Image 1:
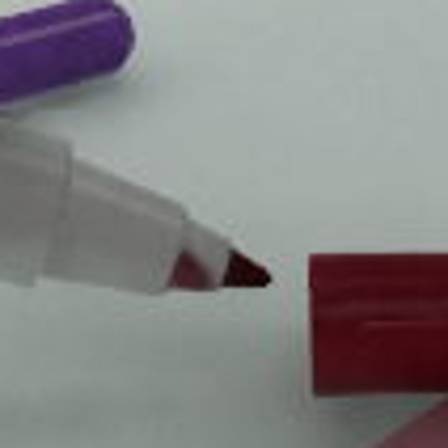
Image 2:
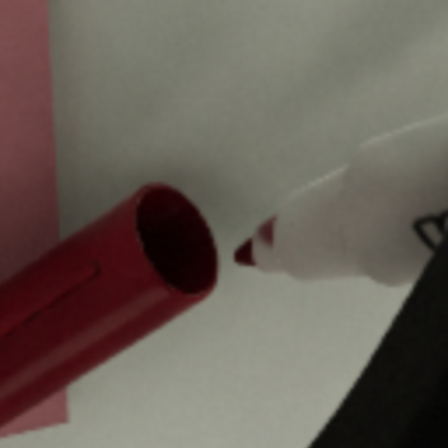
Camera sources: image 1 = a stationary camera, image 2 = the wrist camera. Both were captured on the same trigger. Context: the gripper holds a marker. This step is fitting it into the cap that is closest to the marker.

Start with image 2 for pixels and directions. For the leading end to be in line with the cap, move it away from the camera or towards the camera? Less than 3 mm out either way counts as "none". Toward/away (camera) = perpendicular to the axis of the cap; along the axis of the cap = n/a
none
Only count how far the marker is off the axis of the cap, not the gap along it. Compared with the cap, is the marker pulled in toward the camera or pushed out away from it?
Pushed out
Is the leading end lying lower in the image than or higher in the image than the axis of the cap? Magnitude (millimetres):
lower, 6 mm
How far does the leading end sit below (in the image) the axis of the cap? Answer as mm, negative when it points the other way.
+6
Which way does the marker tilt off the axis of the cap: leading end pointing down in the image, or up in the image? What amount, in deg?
up, 12°
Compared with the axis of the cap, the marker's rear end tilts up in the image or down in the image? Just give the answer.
down
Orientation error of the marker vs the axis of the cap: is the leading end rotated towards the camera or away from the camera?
away
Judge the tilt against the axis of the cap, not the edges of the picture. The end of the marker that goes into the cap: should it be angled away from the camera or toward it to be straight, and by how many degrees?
Toward the camera, 22°
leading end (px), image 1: (274,281)
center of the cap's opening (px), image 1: (310,326)
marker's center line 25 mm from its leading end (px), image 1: (52,216)
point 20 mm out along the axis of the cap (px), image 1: (125,331)
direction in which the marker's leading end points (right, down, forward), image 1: [0.93, 0.25, 0.27]
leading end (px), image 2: (234,257)
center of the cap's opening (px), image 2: (177,239)
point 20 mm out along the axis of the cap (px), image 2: (317,147)
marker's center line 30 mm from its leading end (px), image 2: (423,200)
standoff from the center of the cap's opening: 4 mm
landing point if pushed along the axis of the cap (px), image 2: (206,275)
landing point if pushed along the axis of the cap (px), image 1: (309,280)
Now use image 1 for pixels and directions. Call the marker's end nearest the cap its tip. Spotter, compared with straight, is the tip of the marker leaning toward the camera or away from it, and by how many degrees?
Away from the camera, 18°
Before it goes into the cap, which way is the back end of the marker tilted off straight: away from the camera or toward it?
The back end is tilted 18° toward the camera.
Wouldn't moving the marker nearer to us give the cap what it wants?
Yes
